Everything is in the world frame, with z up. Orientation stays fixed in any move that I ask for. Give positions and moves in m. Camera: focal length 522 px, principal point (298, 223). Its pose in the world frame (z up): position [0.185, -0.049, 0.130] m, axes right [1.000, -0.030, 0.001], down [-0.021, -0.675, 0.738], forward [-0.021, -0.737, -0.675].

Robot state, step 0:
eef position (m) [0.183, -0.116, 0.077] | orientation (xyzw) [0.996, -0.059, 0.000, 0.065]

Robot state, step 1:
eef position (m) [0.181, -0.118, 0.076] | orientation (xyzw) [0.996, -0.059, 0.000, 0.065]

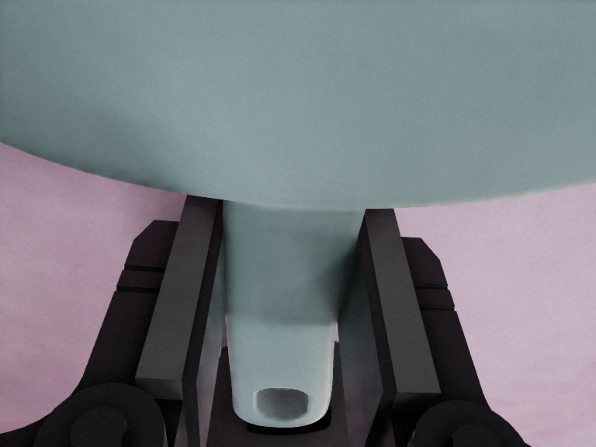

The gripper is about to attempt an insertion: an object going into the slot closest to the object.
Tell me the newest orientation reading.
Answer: [0.996, -0.059, 0.000, 0.065]
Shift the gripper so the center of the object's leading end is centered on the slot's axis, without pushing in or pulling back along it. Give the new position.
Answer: [0.182, -0.118, 0.076]
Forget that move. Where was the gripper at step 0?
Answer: [0.183, -0.116, 0.077]
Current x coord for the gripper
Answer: 0.181 m
